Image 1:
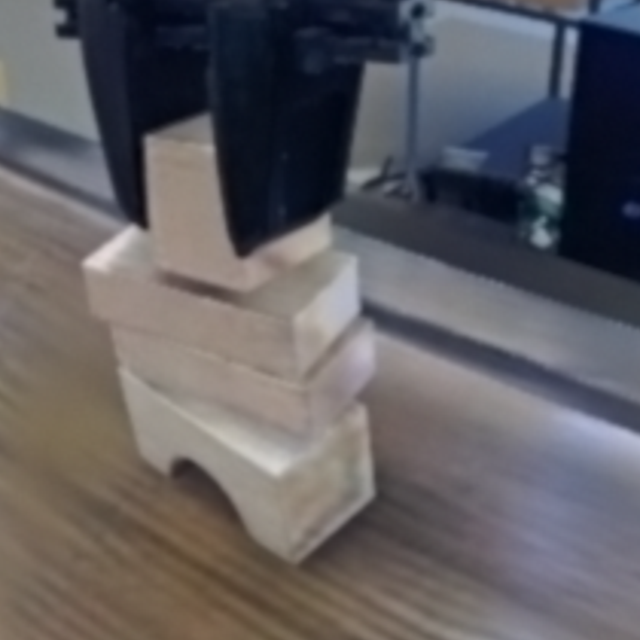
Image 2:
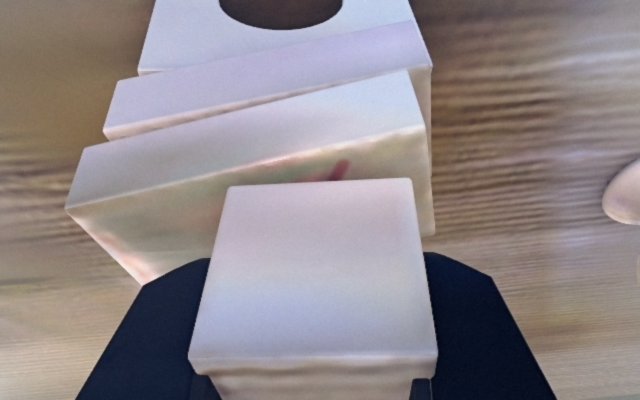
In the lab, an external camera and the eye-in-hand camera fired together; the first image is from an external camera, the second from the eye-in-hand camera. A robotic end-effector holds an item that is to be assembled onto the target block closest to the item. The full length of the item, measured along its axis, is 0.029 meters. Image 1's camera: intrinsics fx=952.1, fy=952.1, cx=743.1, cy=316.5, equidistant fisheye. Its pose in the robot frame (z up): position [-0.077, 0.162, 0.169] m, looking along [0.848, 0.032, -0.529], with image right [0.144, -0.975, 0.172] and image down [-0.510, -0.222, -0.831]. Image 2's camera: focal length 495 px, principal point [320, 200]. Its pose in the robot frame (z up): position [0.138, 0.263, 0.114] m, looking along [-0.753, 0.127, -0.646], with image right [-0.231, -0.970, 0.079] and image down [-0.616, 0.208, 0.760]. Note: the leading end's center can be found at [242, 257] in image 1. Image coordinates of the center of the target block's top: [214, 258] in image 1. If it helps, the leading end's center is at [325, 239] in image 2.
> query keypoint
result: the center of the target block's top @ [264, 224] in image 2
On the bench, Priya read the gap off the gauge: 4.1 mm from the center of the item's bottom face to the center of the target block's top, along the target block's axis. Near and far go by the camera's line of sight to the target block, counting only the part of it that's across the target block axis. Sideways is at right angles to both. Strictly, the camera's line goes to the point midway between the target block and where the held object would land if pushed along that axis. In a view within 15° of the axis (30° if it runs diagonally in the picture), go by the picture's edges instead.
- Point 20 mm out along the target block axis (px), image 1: [205, 177]
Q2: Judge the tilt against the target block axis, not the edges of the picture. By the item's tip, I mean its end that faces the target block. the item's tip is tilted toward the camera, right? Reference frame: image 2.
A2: no
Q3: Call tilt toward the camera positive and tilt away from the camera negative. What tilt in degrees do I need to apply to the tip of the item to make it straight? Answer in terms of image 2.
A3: +5°
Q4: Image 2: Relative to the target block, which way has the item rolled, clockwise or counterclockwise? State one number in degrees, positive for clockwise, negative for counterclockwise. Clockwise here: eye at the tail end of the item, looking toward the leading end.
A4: +8
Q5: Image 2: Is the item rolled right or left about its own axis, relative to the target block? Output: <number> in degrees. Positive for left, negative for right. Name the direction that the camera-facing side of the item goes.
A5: -8
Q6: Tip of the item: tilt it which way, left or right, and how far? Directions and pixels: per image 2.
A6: 6° to the left
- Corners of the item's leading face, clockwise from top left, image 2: [225, 184], [411, 174], [406, 285], [258, 289]
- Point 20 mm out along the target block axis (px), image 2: [264, 329]
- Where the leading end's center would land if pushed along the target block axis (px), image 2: [323, 221]
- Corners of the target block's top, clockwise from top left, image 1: [80, 262], [155, 207], [357, 255], [291, 322]
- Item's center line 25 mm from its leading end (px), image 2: [320, 379]
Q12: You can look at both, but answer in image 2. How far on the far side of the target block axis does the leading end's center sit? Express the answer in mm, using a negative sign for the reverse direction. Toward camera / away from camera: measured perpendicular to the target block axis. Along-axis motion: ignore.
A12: 0.0
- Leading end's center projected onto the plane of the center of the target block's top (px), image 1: [244, 273]
